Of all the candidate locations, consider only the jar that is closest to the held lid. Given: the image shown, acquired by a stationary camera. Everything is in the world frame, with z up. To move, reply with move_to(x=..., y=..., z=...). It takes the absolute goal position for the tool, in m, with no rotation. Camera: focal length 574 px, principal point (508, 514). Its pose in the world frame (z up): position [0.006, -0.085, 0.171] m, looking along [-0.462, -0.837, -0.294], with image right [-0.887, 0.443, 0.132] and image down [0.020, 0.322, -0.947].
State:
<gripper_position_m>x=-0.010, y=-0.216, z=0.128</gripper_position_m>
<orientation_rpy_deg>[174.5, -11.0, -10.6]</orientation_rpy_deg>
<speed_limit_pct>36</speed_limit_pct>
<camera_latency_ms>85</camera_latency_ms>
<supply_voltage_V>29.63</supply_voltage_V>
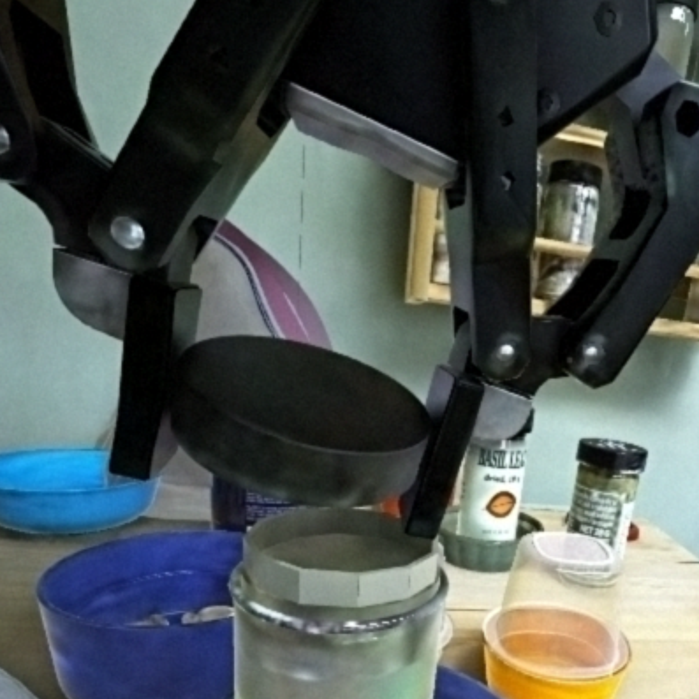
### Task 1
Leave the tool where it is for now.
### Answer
move_to(x=-0.010, y=-0.216, z=0.128)
